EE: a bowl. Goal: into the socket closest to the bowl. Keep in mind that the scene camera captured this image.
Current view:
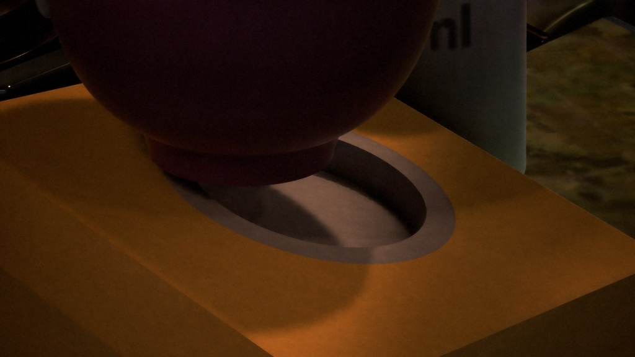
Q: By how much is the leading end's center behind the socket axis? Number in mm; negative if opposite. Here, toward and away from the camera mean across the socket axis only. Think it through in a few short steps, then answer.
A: Leading end at [241, 151], socket at [308, 183]
Gap along the axis ≈ 8.9 mm
Pushed straight in, it lands at [233, 179]
Its miss has a component of 15.7 px toward the viewer
Scale that way ≈ 1.56 px/mm
Offset = 15.7 / 1.56 = 10.1 mm
=> -10.1
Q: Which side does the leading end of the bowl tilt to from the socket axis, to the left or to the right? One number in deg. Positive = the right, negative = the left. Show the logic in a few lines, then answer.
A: Leading end at [241, 151]
30 mm back along its center line: [242, 49]
If it were straight, that would be at [266, 55]
The difference has a component of 24.7 px to the left
At about 3.67 px/mm, that's 24.7 / 3.67 = 6.7 mm
Its back end leans asin(6.7 / 30) = 13° that way, so its leading end points to the right
=> 13
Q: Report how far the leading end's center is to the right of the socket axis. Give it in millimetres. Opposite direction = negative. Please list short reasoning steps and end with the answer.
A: Leading end at [241, 151], socket at [308, 183]
Gap along the axis ≈ 8.9 mm
Pushed straight in, it lands at [233, 179]
Its miss has a component of 73.0 px to the left
Scale that way ≈ 3.54 px/mm
Offset = 73.0 / 3.54 = 20.6 mm
=> -20.6
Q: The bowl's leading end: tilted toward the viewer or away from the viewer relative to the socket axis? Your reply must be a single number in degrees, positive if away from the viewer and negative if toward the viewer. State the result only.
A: -4
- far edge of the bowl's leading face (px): [252, 119]
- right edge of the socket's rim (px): [426, 215]
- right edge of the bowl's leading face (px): [333, 156]
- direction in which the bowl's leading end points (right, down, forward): [-0.03, 0.93, 0.37]
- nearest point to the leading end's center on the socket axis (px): [316, 156]
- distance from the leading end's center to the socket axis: 22.9 mm
